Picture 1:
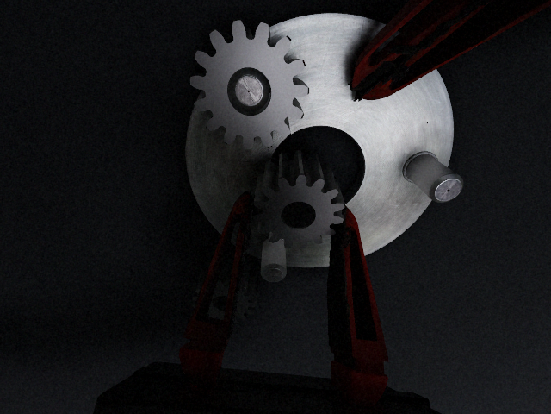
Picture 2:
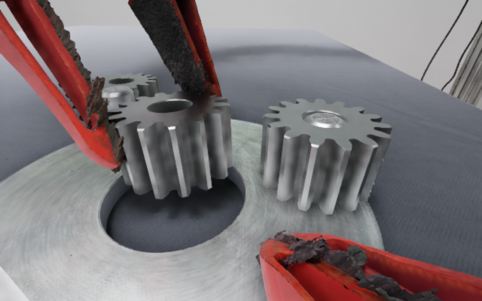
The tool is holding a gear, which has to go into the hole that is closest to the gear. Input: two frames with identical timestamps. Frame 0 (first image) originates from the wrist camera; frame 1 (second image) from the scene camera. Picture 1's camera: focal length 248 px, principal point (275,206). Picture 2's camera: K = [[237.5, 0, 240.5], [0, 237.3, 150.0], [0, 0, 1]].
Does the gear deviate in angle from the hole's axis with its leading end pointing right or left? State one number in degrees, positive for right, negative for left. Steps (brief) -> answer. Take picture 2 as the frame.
Leading end at (181,165)
20 mm back along its center line: (172,119)
If it were straight, that would be at (174,120)
The difference has a component of 1.8 px left
At about 2.84 px/mm, that's 1.8 / 2.84 = 0.6 mm
Its tail end leans asin(0.6 / 20) = 2° that way, so its leading end points right
Answer: 2

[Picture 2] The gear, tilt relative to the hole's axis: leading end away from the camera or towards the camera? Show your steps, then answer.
If it were straight, the gear would be seen about 56° from end-on
It's seen about 60° from end-on
Its tail end leans 60 - 56 = 4° away from the camera, so its leading end points towards the camera
Answer: towards

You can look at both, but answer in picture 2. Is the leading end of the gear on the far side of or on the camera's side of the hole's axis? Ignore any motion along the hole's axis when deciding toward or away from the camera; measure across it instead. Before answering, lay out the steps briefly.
Picture 2: leading end at (181,165), hole at (177,190)
Picture 1: leading end at (296,187), hole at (316,175)
Let g be the gap along the axis, d the offset away from picture 2's camera, and s the offset to the right in picture 2
s ≈ 3.0 mm
In picture 2 it looks 9.6 mm out along the axis: 0.77 g + 0.63 d - 0.01 s = 9.6
In picture 1 it looks -12.0 mm across the axis (right is positive): -0.93 d - 0.37 s = -12.0
Solving: g = 2.9 mm, d = 11.7 mm
Answer: far side
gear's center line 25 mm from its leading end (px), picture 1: (298,215)
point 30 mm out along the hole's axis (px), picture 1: (325,204)
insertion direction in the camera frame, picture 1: [0.01, -0.53, 0.85]
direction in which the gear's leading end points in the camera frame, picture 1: [0.03, -0.58, 0.81]
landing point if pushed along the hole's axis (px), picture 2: (182,171)
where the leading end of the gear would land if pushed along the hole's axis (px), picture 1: (295,184)

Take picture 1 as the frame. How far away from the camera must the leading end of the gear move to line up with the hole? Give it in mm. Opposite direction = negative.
-2.8

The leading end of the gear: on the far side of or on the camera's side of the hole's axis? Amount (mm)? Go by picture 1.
far side, 2.8 mm

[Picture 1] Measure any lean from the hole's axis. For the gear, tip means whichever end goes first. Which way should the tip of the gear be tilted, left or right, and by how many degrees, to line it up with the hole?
Left, 2 degrees
